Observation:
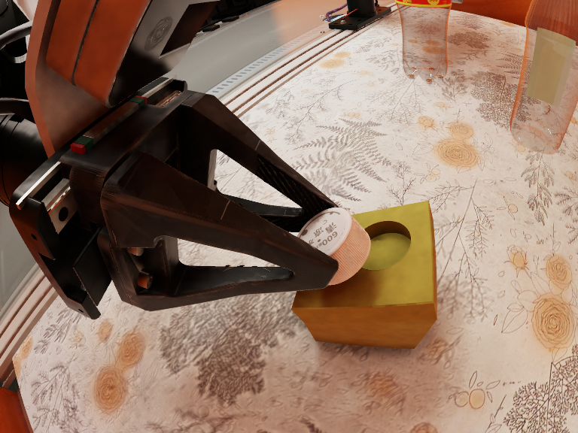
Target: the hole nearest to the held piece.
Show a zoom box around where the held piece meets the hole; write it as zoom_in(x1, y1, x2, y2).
zoom_in(250, 200, 460, 410)
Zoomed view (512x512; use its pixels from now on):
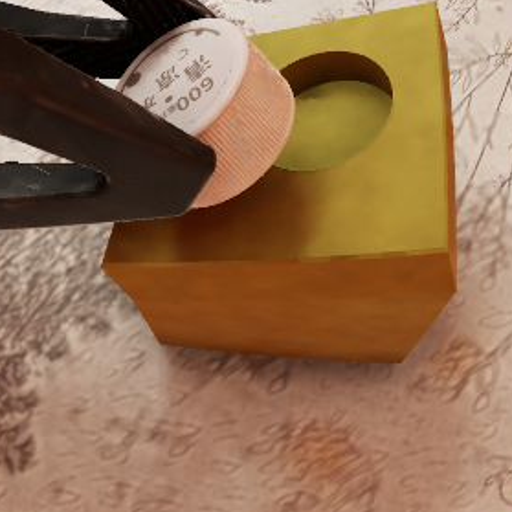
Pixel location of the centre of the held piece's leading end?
(221, 134)
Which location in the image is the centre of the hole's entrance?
(317, 107)
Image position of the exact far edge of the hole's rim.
(291, 63)
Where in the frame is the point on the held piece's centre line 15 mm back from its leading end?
(171, 83)
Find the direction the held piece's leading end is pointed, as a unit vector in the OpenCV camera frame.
[0.63, 0.63, 0.45]
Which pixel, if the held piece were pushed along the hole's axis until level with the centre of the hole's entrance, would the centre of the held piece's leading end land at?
(248, 180)
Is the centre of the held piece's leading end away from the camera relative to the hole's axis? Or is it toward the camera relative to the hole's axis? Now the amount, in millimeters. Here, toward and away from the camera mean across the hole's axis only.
toward, 9 mm
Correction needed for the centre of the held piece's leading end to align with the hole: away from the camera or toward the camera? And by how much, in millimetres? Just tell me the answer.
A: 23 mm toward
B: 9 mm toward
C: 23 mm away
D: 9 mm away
D
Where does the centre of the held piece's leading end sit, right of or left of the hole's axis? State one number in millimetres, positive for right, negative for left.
-18
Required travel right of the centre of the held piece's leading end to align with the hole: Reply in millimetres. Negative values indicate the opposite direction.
18
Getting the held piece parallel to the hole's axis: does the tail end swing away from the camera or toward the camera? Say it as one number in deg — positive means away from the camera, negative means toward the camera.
-3
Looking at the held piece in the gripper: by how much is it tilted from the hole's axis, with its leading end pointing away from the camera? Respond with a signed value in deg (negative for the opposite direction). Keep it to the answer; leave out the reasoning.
-3
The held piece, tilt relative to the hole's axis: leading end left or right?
right
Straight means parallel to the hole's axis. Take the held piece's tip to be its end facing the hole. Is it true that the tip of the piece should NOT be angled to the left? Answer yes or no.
no
